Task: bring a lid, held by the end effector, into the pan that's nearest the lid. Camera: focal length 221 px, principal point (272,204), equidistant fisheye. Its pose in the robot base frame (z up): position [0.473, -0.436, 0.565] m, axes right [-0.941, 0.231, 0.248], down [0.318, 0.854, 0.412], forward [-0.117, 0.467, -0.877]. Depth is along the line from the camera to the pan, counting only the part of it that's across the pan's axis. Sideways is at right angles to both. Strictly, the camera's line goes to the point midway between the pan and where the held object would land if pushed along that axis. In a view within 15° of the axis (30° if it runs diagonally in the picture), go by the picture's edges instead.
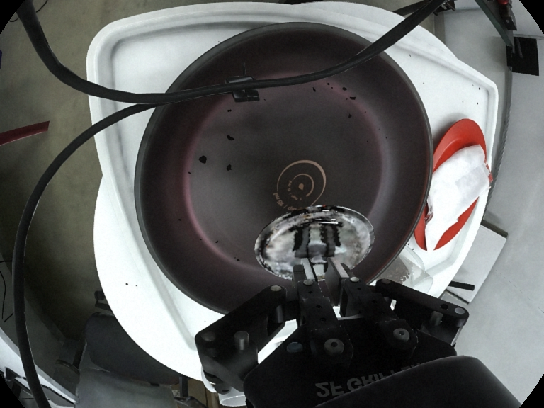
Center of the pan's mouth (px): (321,209)
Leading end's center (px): (315,250)
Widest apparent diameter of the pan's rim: 306 px
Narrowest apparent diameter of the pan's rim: 271 px
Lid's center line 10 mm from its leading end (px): (317,260)
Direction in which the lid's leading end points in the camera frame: [0.01, -0.66, 0.75]
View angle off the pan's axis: 38.0°
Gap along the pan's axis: 28 mm
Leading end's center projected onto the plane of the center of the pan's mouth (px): (303,232)
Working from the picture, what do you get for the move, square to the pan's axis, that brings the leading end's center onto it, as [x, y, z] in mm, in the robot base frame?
[-20.8, -16.0, 0.0]
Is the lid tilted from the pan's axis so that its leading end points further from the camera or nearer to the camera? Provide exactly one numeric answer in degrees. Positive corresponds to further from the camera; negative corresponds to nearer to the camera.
-3.9
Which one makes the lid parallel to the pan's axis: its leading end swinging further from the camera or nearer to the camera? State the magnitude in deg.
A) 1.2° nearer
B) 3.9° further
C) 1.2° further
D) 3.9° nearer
B
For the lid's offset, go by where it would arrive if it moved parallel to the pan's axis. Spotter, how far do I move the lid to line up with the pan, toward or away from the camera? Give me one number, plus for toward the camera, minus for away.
+6 mm
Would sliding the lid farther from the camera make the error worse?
Yes
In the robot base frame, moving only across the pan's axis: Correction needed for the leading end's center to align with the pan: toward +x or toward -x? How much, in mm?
-x, 21 mm
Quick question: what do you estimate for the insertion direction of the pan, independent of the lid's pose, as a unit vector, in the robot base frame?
[0.00, 0.00, -1.00]
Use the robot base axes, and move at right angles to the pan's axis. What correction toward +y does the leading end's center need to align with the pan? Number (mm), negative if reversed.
-16
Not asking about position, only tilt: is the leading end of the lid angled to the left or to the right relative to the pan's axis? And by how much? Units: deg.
Right, 21.5°
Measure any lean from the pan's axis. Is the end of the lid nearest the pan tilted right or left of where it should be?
right
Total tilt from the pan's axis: 21.9°
